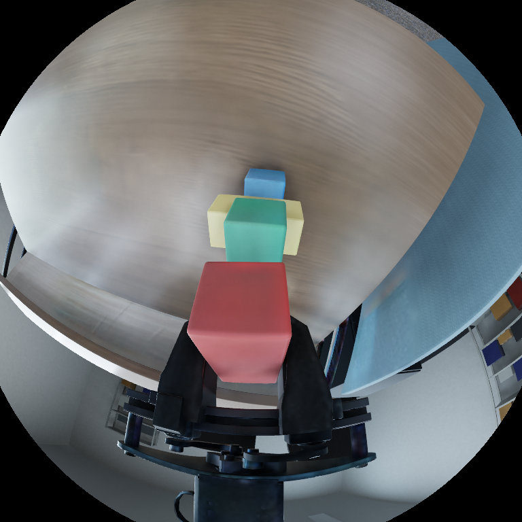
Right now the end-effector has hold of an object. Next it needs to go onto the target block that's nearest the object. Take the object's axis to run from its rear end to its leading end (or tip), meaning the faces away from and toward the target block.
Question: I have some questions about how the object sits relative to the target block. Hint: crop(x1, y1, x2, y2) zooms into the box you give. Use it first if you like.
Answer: crop(110, 210, 350, 450)
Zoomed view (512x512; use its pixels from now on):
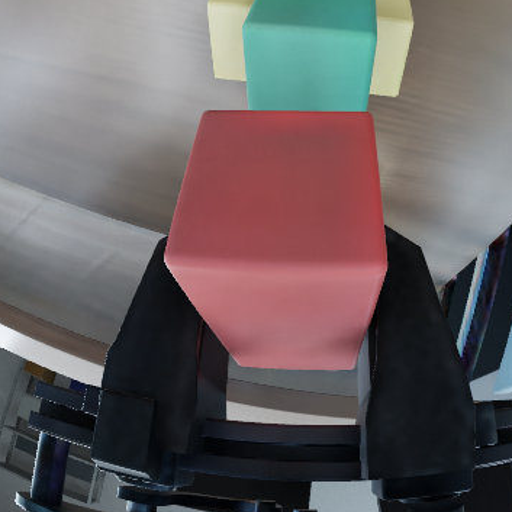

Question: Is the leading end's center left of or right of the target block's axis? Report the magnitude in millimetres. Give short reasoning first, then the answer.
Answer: Leading end at [294, 208], target block at [305, 131]
Gap along the axis ≈ 24.4 mm
Pushed straight on, it lands at [306, 131]
Its miss has a component of 1.4 px right
Scale that way ≈ 3.86 px/mm
Offset = 1.4 / 3.86 = 0.4 mm
Answer: Right, 0.4 mm

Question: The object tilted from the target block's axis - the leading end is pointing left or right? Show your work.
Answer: Leading end at [294, 208]
20 mm back along its center line: [289, 292]
If it were straight, that would be at [281, 291]
The difference has a component of 8.2 px right
At about 5.15 px/mm, that's 8.2 / 5.15 = 1.6 mm
Its rear end leans asin(1.6 / 20) = 5° that way, so its leading end points left
Answer: Left

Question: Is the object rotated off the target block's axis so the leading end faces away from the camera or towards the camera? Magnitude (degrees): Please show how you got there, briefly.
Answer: If it were straight, the object would be seen about 56° from end-on
It's seen about 57° from end-on
Its rear end leans 57 - 56 = 1° away from the camera, so its leading end points towards the camera
Answer: Towards, 1°

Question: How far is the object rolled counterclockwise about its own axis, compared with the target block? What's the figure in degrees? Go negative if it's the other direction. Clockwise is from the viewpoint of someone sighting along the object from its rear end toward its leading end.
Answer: +3

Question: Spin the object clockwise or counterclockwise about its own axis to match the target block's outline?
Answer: Clockwise

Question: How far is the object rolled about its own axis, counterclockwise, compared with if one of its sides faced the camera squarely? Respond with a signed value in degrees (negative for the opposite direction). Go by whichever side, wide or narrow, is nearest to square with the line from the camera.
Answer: +5

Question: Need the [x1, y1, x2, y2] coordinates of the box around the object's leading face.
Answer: [201, 106, 373, 268]

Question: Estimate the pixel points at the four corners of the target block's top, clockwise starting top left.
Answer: [239, 24], [379, 36], [351, 205], [255, 195]

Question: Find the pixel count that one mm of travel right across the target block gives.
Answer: 3.9

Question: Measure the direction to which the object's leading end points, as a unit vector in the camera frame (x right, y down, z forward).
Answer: [0.01, -0.68, 0.73]
